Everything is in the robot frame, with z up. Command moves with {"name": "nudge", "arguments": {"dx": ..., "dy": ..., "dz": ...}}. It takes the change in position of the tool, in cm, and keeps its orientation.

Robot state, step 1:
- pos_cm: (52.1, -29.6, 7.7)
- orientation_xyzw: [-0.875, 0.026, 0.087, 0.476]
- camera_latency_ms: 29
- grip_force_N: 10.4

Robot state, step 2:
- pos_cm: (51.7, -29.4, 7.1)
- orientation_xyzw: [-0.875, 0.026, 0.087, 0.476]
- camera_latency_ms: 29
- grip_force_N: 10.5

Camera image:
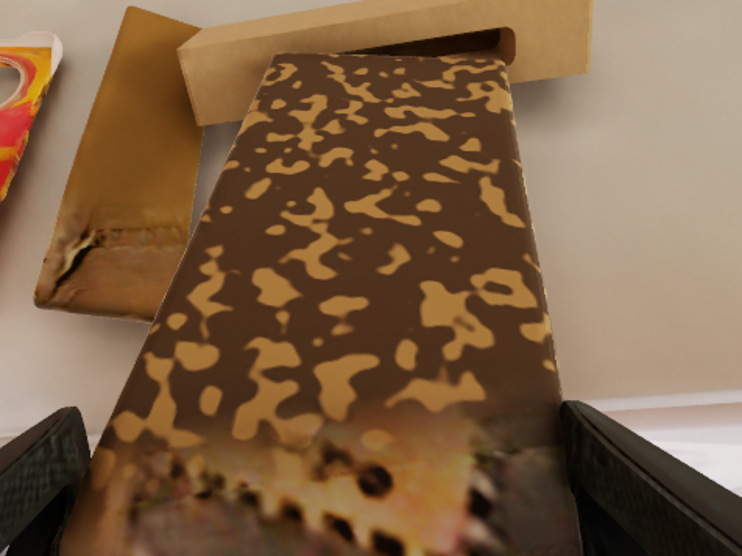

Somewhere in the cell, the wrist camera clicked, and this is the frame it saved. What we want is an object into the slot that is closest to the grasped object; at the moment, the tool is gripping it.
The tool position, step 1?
(52.1, -29.6, 7.7)
